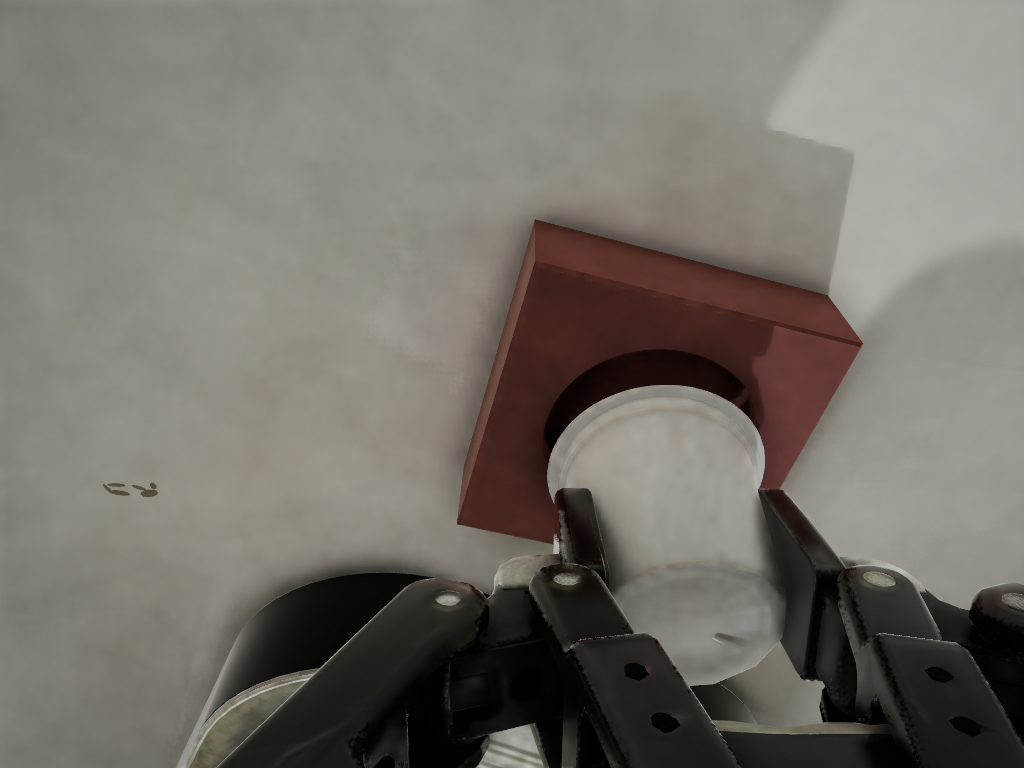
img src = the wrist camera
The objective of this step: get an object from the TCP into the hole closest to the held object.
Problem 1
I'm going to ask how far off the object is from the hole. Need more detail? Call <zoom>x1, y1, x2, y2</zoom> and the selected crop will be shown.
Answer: <zoom>380, 250, 840, 710</zoom>
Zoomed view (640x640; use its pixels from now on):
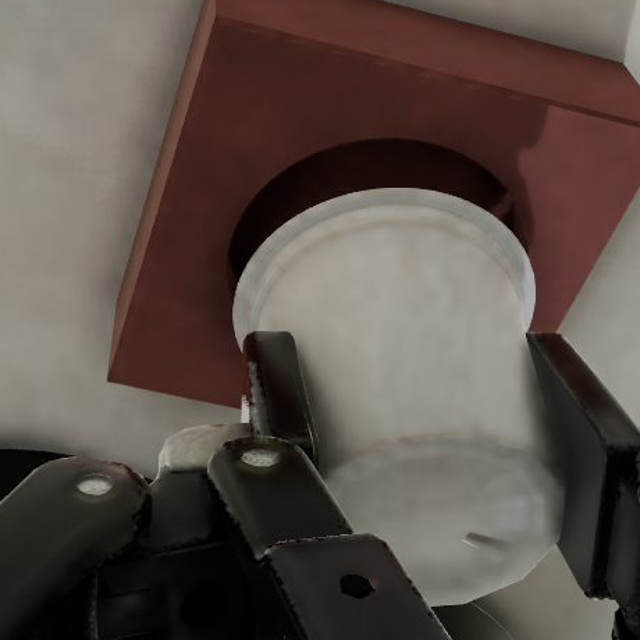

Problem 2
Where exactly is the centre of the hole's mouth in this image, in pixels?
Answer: (375, 268)

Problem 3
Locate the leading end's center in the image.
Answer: (381, 306)

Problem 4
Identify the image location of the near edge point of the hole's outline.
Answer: (349, 142)

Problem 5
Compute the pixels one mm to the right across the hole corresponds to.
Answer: 5.9

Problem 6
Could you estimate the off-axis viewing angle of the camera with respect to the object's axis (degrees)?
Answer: 41.0 deg

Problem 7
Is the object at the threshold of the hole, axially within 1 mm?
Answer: no

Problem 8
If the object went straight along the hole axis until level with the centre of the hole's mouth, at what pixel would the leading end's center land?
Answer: (377, 286)

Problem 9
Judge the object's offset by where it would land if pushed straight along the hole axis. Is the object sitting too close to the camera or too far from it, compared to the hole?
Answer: Too far

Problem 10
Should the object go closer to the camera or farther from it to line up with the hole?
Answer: Closer

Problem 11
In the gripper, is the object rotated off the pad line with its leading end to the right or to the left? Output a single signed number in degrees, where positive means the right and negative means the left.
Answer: 0.0

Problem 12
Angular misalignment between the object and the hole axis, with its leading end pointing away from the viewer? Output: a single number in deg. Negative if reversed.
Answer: -1.8

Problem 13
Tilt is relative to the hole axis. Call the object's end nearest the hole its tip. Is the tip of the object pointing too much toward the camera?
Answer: Yes
